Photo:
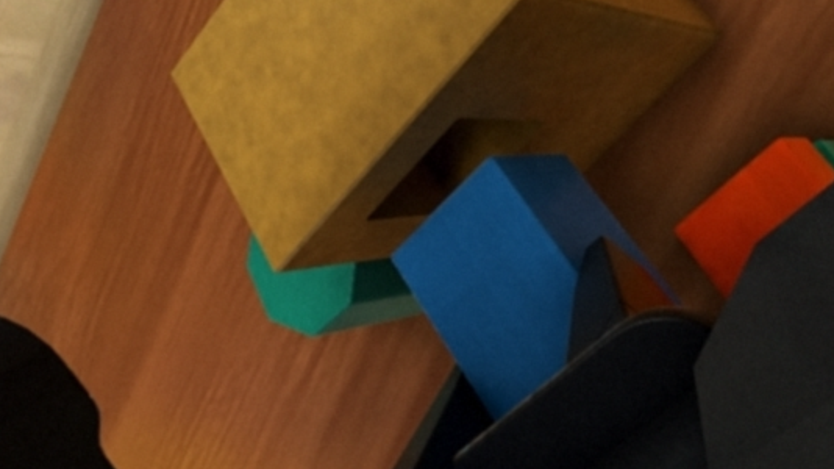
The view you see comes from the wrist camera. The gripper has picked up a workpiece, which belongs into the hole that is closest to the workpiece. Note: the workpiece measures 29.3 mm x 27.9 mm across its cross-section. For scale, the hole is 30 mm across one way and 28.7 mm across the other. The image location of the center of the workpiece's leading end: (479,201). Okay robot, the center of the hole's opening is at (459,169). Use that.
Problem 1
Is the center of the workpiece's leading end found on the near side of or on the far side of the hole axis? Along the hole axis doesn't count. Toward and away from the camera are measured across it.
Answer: Near side
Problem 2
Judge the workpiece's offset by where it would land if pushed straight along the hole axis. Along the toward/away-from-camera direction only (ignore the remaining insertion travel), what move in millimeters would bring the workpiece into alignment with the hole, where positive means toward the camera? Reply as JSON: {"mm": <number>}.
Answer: {"mm": -2.2}
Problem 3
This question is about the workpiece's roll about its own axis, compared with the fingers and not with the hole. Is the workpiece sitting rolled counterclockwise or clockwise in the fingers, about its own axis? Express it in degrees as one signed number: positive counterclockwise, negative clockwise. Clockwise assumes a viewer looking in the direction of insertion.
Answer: -1.4
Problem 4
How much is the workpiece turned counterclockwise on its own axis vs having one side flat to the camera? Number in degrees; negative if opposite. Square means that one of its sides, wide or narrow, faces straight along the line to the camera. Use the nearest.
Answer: 26.6
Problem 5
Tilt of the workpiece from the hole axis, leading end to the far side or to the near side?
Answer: Near side
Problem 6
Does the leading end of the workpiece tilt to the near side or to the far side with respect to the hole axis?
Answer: Near side
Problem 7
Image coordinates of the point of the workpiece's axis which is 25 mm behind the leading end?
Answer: (560,315)
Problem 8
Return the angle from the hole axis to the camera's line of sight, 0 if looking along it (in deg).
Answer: 68.3°
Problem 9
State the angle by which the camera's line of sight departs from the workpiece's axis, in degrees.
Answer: 73.4°
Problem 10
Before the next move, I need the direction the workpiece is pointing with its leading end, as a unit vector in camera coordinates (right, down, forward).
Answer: [-0.54, -0.70, 0.46]
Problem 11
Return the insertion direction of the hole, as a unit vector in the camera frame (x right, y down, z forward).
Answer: [-0.52, -0.69, 0.51]
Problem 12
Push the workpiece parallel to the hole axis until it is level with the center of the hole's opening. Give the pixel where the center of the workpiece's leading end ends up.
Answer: (455,166)
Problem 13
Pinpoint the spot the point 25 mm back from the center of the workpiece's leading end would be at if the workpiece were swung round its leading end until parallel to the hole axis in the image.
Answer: (557,316)
